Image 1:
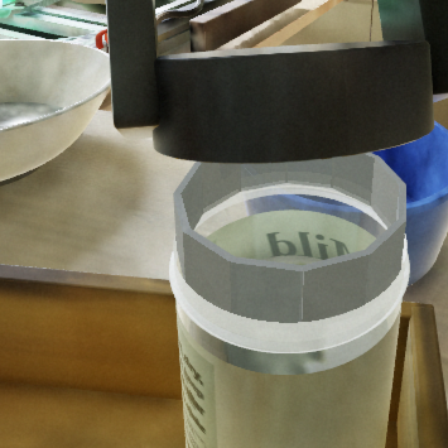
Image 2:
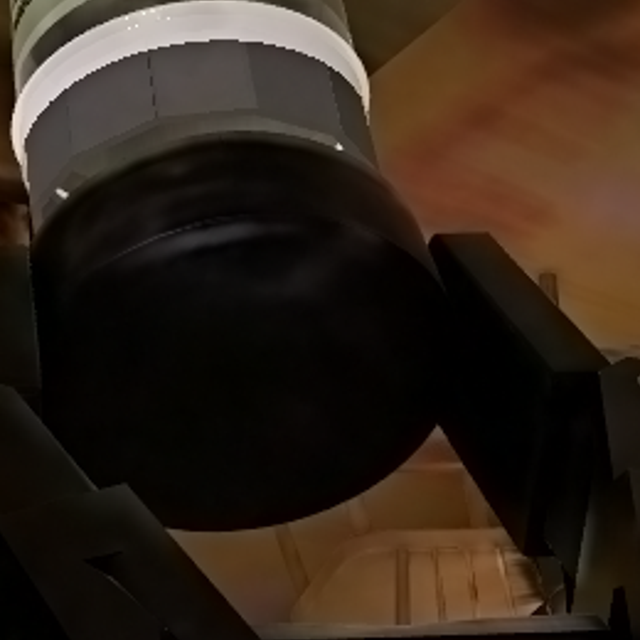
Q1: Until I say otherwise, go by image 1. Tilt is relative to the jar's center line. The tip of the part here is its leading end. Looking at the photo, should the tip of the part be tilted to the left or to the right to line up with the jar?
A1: To the left.

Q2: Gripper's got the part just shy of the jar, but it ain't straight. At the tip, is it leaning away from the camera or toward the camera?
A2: Toward

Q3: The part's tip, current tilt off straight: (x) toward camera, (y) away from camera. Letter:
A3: x
